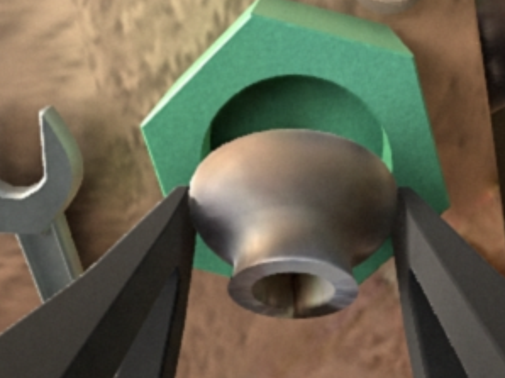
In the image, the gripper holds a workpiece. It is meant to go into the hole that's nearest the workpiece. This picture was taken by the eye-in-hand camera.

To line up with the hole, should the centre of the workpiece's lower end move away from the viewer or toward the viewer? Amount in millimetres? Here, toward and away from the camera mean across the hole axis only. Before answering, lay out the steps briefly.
Leading end at (293, 189), hole at (295, 167)
Gap along the axis ≈ 10.9 mm
Pushed straight in, it lands at (293, 164)
Its miss has a component of 2.2 px toward the viewer
Scale that way ≈ 4.02 px/mm
Offset = 2.2 / 4.02 = 0.5 mm
Final answer: 0.5 mm away

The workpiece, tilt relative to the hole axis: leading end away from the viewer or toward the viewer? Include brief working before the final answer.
If it were straight, the workpiece would be seen about 29° from end-on
It's seen about 57° from end-on
Its back end leans 57 - 29 = 28° away from the viewer, so its leading end points toward the viewer
Final answer: toward

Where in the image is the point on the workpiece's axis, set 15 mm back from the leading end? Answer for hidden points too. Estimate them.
(292, 261)

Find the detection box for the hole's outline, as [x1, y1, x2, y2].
[200, 74, 391, 253]

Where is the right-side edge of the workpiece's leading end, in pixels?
(393, 191)

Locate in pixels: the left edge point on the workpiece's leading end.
(193, 187)
